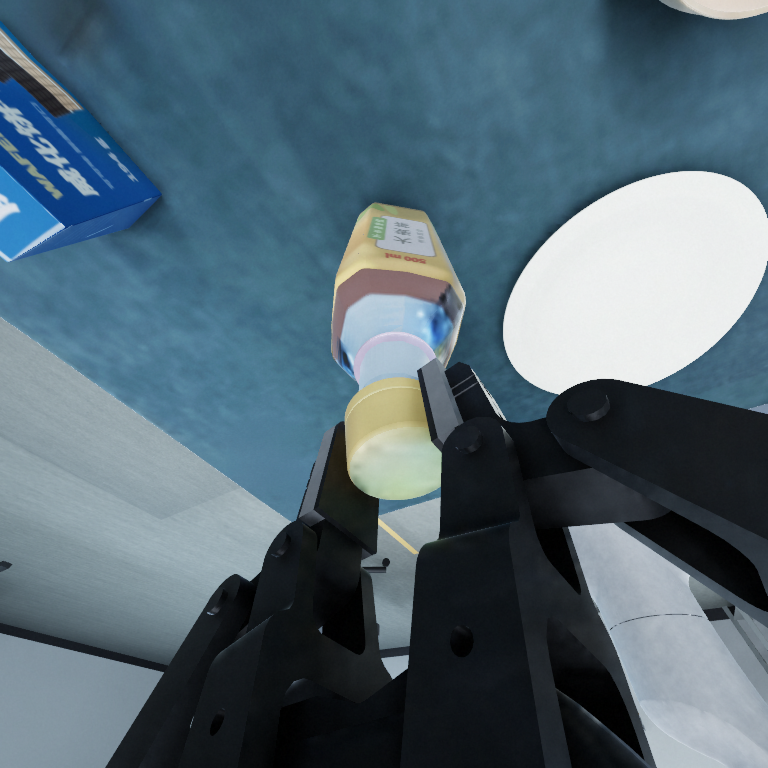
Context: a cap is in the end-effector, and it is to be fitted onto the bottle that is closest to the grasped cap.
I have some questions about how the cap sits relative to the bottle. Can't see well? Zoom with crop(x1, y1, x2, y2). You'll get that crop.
crop(290, 320, 480, 510)
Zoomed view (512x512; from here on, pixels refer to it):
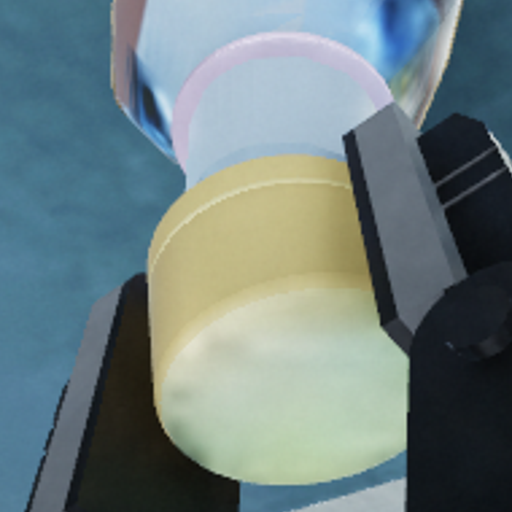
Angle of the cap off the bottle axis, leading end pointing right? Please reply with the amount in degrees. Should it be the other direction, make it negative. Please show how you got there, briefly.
Leading end at (280, 261)
20 mm back along its center line: (306, 392)
If it were straight, that would be at (279, 397)
The difference has a component of 26.6 px right
At about 9.76 px/mm, that's 26.6 / 9.76 = 2.7 mm
Its back end leans asin(2.7 / 20) = 8° that way, so its leading end points left
=> -8
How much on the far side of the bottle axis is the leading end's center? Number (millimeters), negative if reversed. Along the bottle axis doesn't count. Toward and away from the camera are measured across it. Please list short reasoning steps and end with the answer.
Leading end at (280, 261), bottle at (285, 223)
Gap along the axis ≈ 9.9 mm
Pushed straight on, it lands at (281, 208)
Its miss has a component of 15.2 px to the near side
Scale that way ≈ 5.75 px/mm
Offset = 15.2 / 5.75 = 2.6 mm
=> -2.6
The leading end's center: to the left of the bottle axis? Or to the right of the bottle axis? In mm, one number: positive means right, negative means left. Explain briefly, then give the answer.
Leading end at (280, 261), bottle at (285, 223)
Gap along the axis ≈ 9.9 mm
Pushed straight on, it lands at (281, 208)
Its miss has a component of 4.4 px left
Scale that way ≈ 7.63 px/mm
Offset = 4.4 / 7.63 = 0.6 mm
=> -0.6
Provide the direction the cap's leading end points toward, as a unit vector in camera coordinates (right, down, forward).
[-0.10, -0.59, 0.80]
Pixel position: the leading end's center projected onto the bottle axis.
(285, 276)
